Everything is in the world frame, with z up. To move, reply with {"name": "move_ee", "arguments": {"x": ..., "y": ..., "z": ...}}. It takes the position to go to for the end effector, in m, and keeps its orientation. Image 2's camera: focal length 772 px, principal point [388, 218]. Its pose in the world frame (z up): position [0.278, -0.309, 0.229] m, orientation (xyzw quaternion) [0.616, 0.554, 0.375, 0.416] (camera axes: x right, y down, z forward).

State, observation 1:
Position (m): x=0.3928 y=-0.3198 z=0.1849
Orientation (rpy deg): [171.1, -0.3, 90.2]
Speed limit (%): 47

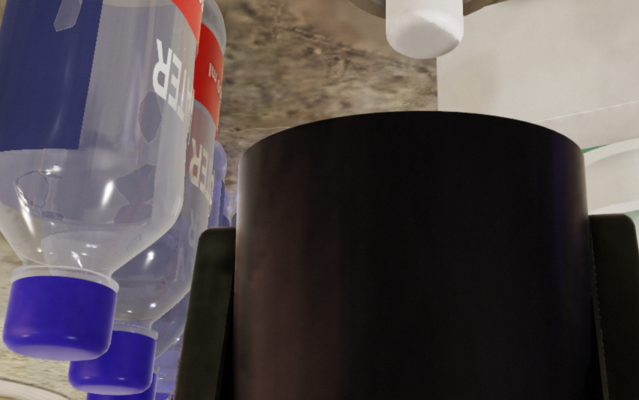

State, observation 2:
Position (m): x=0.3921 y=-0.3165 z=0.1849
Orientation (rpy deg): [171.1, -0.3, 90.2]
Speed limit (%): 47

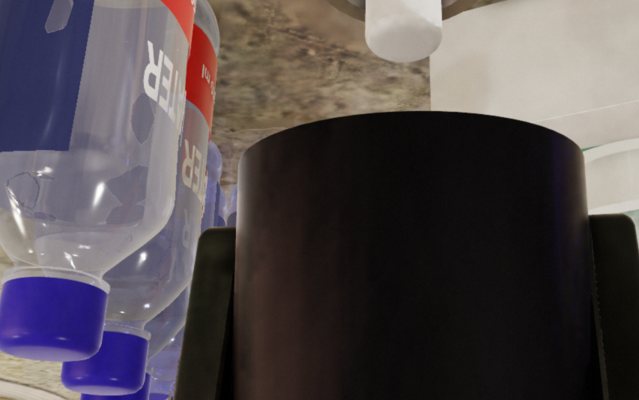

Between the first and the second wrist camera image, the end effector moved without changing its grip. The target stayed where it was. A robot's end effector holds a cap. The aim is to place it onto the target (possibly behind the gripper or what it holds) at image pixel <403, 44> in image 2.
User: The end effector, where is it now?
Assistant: x=0.3921 y=-0.3165 z=0.1849
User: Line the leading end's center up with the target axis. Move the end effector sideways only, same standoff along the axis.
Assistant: {"name": "move_ee", "arguments": {"x": 0.3868, "y": -0.3169, "z": 0.1849}}
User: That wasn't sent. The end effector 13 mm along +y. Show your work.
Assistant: Now at x=0.3921 y=-0.3165 z=0.1849
Move by x=0.0000 y=0.0130 z=0.0000
x: 0.3921 + 0.0000 = 0.3921
y: -0.3165 + 0.0130 = -0.3035
z: 0.1849 + 0.0000 = 0.1849
So: {"name": "move_ee", "arguments": {"x": 0.3921, "y": -0.3035, "z": 0.1849}}
